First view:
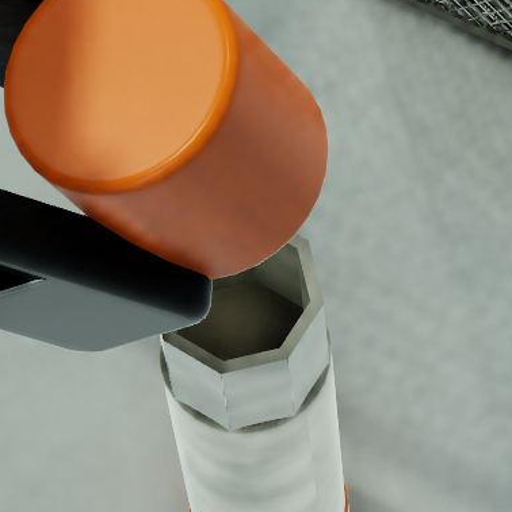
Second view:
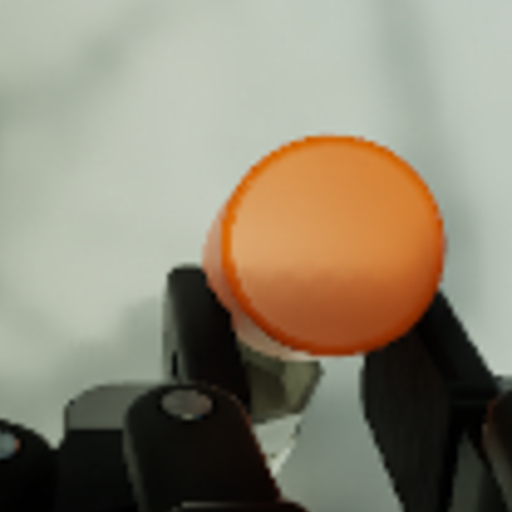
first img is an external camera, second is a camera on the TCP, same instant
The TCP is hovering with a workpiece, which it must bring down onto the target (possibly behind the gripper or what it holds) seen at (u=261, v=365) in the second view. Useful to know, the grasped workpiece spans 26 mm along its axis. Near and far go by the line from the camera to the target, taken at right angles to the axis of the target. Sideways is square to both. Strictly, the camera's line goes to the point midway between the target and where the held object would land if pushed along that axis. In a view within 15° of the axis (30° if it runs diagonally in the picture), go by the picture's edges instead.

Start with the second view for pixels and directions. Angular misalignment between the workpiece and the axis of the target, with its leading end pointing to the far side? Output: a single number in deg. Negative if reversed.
18

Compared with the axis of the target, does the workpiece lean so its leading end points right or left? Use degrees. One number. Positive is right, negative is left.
-7

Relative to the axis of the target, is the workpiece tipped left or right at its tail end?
Right
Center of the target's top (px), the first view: (236, 290)
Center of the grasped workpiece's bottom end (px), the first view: (218, 169)
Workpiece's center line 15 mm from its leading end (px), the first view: (161, 115)
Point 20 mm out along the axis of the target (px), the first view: (228, 228)
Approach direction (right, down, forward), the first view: [0.05, 0.33, 0.94]
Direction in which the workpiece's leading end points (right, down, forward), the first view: [0.38, 0.33, 0.87]
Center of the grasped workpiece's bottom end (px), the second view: (297, 264)
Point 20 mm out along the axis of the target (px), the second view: (277, 316)
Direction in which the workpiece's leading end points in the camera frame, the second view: [-0.03, 0.08, 1.00]
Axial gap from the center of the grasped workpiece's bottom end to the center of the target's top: 38 mm
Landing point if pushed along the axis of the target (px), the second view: (262, 366)
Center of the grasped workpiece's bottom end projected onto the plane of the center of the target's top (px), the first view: (233, 291)

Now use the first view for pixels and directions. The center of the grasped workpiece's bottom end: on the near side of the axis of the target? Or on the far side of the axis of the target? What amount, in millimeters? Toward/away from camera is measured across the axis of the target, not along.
0 mm
